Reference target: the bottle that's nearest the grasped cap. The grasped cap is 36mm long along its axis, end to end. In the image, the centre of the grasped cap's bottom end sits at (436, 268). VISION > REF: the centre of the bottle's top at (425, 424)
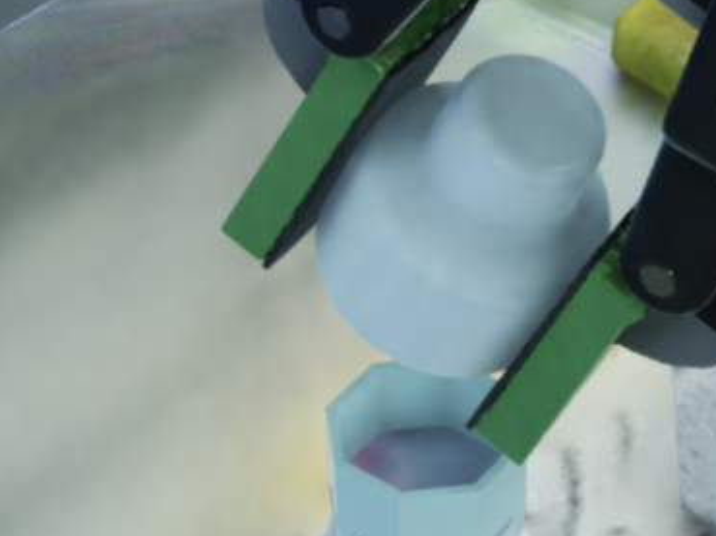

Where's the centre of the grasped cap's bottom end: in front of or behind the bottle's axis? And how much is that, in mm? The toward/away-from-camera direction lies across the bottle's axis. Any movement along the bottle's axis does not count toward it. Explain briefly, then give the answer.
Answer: Lower end at (436, 268), bottle at (425, 424)
Gap along the axis ≈ 26.7 mm
Pushed straight on, it lands at (435, 408)
Its miss has a component of 16.0 px away from the viewer
Scale that way ≈ 5.0 px/mm
Offset = 16.0 / 5.0 = 3.2 mm
Answer: behind, 3.2 mm
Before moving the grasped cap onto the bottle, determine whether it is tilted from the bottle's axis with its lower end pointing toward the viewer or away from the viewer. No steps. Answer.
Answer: away
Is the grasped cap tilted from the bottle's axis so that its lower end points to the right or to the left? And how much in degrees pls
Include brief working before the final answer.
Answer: Lower end at (436, 268)
30 mm back along its center line: (517, 141)
If it were straight, that would be at (436, 85)
The difference has a component of 80.5 px to the right
At about 8.23 px/mm, that's 80.5 / 8.23 = 9.8 mm
Its rear end leans asin(9.8 / 30) = 19° that way, so its lower end points to the left
Answer: left, 19°
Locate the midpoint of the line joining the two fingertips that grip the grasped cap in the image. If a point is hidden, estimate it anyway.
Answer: (417, 296)
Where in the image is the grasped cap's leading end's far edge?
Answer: (447, 165)
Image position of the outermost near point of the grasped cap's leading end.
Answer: (424, 378)
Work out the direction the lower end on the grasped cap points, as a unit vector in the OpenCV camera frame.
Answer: [-0.25, 0.48, 0.84]
